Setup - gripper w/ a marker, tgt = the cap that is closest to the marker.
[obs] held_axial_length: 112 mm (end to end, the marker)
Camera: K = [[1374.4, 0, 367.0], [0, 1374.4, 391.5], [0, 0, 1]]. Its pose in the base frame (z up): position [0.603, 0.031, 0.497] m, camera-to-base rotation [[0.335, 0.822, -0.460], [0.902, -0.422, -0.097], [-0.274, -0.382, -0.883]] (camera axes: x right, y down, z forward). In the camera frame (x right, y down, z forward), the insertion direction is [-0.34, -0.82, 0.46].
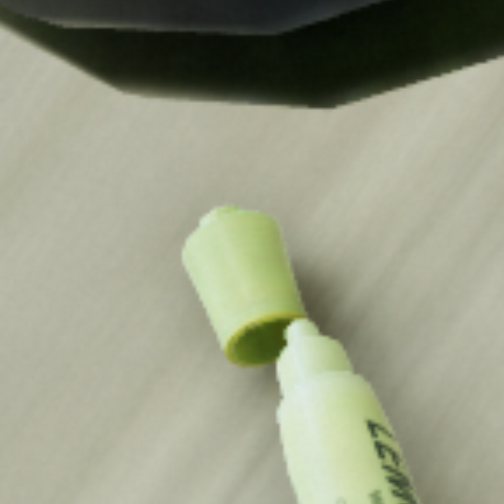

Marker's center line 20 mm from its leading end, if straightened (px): (335, 418)
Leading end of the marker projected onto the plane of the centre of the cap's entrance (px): (295, 315)
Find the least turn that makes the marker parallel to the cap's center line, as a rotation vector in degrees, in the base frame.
[0, 11, 1]
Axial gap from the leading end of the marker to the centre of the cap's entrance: 1.4 mm
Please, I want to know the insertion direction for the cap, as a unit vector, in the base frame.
[-1.00, 0.00, 0.00]
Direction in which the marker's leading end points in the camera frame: [-0.27, -0.74, 0.62]
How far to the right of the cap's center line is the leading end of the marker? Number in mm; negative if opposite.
6.0
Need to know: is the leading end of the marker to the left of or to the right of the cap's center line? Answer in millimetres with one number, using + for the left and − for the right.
-6.0
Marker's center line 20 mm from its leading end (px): (326, 408)
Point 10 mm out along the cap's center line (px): (285, 388)
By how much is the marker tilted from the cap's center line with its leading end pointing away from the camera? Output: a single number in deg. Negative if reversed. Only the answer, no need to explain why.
11
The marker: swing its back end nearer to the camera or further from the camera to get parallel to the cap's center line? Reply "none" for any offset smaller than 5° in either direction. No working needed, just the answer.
Further
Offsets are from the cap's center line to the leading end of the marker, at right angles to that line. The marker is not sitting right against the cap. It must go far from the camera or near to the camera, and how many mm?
Far from the camera, by 5.0 mm.
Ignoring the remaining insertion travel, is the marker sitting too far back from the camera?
No.
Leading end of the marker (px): (297, 321)
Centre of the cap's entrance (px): (268, 341)
